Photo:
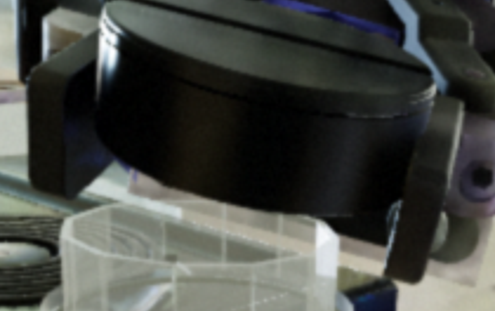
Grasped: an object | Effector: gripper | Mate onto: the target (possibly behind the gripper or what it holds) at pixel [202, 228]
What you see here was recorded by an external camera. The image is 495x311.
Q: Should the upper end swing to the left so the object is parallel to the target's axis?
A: Yes
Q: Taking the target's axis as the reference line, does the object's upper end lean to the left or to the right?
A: Right
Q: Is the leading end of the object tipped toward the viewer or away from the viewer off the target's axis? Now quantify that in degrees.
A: Away, 10.9 deg
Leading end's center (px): [258, 149]
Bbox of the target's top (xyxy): [60, 200, 339, 266]
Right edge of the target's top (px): [338, 233]
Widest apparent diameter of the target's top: 279 px
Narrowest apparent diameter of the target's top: 66 px
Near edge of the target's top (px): [197, 267]
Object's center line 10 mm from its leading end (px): [268, 93]
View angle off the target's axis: 76.1 deg
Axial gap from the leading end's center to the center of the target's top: 15 mm
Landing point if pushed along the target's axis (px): [257, 230]
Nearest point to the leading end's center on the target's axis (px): [202, 146]
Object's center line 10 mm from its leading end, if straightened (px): [260, 90]
